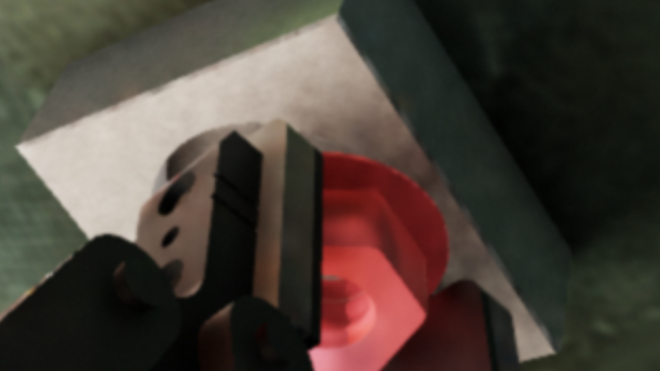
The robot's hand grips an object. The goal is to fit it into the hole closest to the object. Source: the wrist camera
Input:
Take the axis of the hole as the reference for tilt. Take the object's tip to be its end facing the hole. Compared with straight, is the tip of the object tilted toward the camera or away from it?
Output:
The tip is tilted 2° away from the camera.
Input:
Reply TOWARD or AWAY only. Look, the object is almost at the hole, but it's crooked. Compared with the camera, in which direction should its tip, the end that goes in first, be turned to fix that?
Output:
TOWARD
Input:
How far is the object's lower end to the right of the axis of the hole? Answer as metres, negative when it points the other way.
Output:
0.0073
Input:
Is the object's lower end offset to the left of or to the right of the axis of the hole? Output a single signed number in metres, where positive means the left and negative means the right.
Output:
-0.0073
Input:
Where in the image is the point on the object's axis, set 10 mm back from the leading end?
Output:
x=324, y=295
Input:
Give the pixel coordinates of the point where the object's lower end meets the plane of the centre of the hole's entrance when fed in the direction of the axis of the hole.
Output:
x=341, y=201
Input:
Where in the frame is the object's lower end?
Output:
x=327, y=244
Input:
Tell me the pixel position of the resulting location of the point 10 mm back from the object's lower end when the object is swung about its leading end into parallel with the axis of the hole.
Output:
x=311, y=294
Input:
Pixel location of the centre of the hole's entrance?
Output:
x=277, y=230
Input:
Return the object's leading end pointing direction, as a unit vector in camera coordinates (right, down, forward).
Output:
[0.08, -0.57, 0.81]
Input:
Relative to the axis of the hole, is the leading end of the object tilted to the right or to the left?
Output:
left
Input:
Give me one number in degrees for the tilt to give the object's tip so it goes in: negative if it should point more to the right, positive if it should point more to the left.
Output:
-10°
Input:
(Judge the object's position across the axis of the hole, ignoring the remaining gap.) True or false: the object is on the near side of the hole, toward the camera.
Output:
True
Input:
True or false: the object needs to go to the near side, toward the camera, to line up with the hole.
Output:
False
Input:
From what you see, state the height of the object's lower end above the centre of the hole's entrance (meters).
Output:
0.0095
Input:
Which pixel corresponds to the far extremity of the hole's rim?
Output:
x=249, y=318
